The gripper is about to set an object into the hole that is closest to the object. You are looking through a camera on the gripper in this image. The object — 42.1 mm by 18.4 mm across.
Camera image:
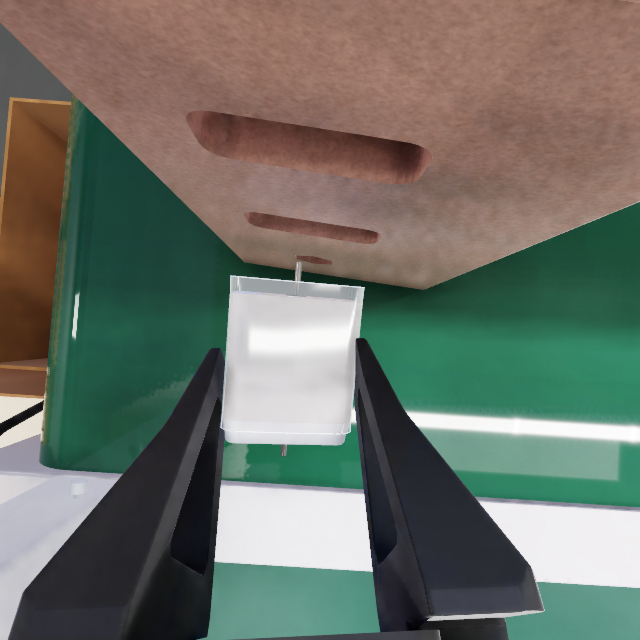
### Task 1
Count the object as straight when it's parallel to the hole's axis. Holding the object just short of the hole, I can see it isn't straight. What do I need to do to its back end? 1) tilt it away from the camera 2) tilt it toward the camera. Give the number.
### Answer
2
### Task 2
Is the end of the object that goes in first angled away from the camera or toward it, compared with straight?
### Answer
toward
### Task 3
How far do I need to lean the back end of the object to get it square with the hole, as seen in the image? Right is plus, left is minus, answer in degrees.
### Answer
-4°
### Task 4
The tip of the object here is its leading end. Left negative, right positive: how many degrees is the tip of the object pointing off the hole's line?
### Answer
-4°
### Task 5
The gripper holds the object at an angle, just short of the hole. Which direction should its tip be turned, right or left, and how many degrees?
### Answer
Right, 4 degrees
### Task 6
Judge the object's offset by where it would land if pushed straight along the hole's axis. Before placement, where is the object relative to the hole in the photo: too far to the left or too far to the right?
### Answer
It's too far to the left.
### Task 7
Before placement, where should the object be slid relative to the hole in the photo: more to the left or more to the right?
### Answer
It should be slid more to the right.
